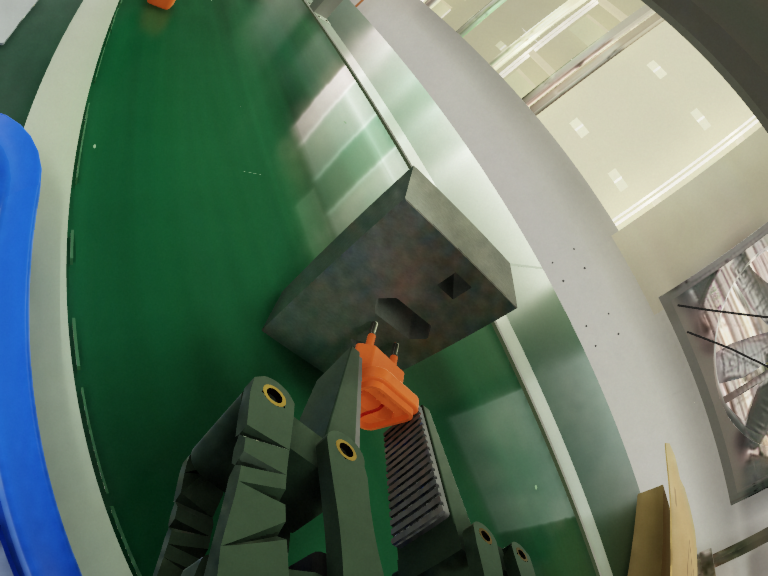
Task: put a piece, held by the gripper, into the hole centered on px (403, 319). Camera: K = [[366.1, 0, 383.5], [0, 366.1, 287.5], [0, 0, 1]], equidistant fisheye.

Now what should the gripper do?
Shift the piece 7.0 mm right and 10.3 mm closer to the camera. Then guide it straight in.
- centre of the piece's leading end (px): [385, 333]
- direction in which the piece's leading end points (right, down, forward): [0.15, -0.62, 0.77]
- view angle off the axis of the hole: 46°
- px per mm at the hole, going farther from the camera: 1.4
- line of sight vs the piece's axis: 47°
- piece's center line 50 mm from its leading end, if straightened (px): [366, 419]
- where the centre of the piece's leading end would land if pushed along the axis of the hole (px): [386, 330]
